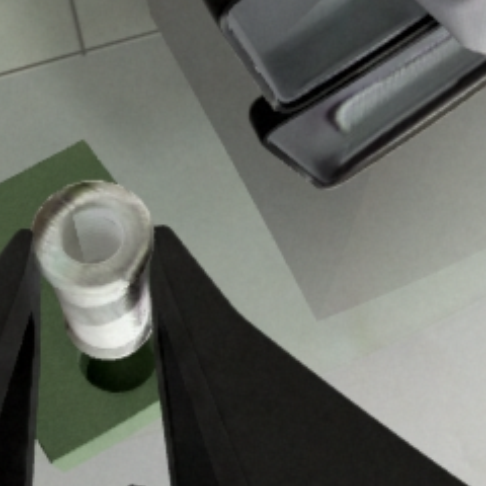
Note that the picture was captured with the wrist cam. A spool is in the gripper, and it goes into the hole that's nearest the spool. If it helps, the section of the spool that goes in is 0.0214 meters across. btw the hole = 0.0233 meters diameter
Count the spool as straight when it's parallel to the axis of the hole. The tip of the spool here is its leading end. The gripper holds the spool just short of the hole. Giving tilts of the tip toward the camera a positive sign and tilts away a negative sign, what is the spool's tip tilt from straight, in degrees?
-4°
